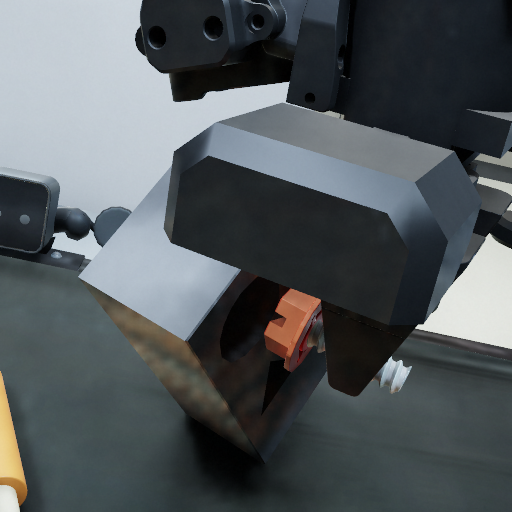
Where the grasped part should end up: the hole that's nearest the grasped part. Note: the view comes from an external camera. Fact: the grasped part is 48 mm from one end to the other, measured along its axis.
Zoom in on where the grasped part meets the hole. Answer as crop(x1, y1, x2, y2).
crop(190, 170, 470, 450)
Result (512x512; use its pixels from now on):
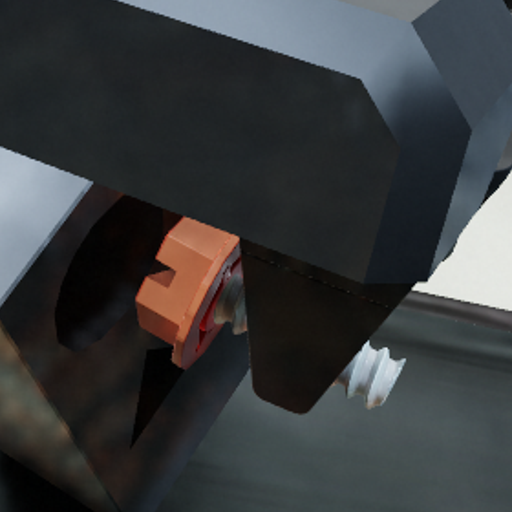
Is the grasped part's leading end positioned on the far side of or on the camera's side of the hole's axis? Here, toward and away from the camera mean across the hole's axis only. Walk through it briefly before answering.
Leading end at [168, 261], hole at [111, 269]
Gap along the axis ≈ 6.0 mm
Pushed straight in, it lands at [142, 248]
Its miss has a component of 17.4 px away from the camera
Scale that way ≈ 2.07 px/mm
Offset = 17.4 / 2.07 = 8.4 mm
Answer: Far side
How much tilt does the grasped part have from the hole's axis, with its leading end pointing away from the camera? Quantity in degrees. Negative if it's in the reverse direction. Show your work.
If it were straight, the grasped part would be seen about 68° from end-on
It's seen about 77° from end-on
Its rear end leans 77 - 68 = 9° away from the camera, so its leading end points towards the camera
Answer: -9
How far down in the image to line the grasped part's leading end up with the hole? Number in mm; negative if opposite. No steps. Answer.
+6.6
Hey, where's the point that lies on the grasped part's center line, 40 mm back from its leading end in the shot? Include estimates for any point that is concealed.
[352, 364]
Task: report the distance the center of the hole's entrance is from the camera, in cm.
26.7 cm
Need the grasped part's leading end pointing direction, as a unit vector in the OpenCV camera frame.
[-0.84, -0.45, 0.28]
